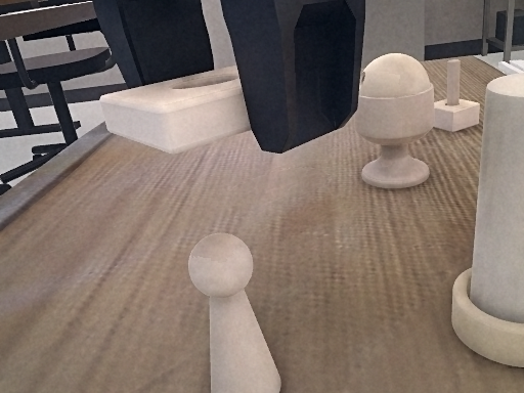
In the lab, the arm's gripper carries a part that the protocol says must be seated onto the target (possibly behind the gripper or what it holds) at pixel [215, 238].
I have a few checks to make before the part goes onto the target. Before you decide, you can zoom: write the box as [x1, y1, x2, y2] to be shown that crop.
[80, 0, 380, 300]
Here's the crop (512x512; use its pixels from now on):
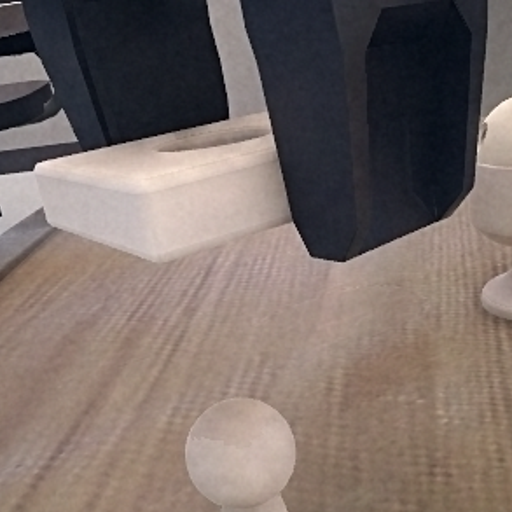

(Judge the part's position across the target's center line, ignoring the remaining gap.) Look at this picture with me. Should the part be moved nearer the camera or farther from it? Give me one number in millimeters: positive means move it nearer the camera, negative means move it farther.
-2 mm

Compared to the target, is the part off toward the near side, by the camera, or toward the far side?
Toward the near side, 2 mm.

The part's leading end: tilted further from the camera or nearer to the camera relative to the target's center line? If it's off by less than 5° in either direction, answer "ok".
ok

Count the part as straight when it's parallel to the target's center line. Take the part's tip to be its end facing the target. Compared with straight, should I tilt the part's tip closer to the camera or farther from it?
Farther from the camera.

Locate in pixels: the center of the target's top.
x=231, y=406

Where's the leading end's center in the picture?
x=229, y=205

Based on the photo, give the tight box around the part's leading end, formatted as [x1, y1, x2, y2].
[43, 166, 432, 267]

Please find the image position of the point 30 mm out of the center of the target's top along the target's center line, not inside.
x=198, y=246

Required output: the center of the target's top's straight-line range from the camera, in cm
14.6 cm

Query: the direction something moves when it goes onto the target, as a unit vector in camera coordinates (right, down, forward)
[0.14, 0.90, 0.42]

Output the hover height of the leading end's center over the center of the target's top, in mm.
36

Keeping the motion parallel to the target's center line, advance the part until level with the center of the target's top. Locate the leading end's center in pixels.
x=267, y=406
